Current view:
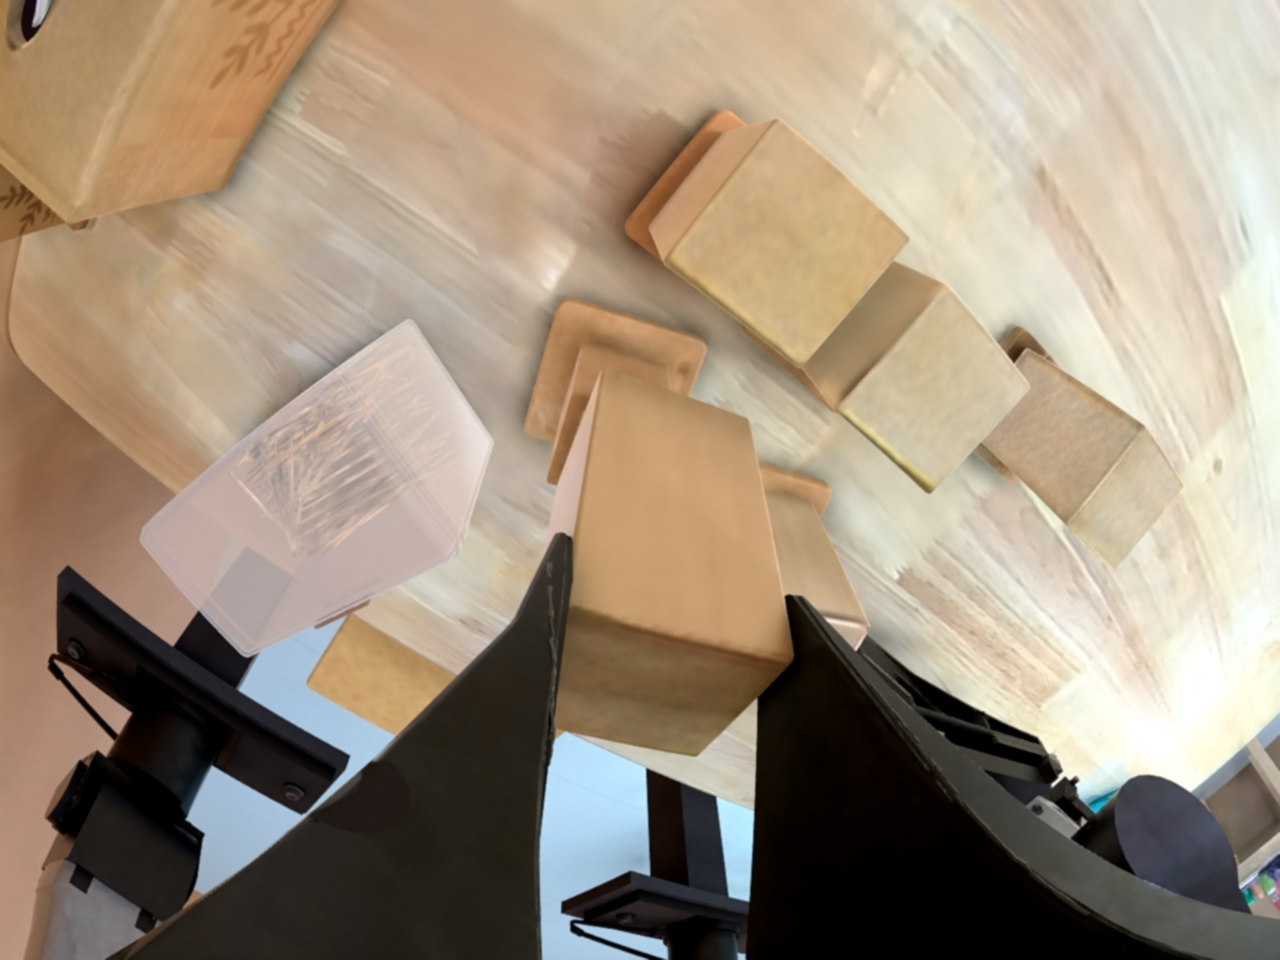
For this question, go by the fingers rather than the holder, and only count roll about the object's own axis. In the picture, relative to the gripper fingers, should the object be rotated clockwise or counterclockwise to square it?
It should be rotated counterclockwise.

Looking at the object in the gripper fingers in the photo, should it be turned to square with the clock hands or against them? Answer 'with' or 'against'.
against

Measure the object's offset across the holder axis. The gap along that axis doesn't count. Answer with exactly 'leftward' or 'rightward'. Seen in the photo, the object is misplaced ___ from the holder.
rightward

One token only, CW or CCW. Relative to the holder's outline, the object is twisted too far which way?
CW

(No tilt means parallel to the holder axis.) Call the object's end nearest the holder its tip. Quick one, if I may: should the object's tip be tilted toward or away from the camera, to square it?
Away

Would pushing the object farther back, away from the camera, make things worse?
No

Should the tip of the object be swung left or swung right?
It should be swung left.

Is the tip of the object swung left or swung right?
It's swung right.
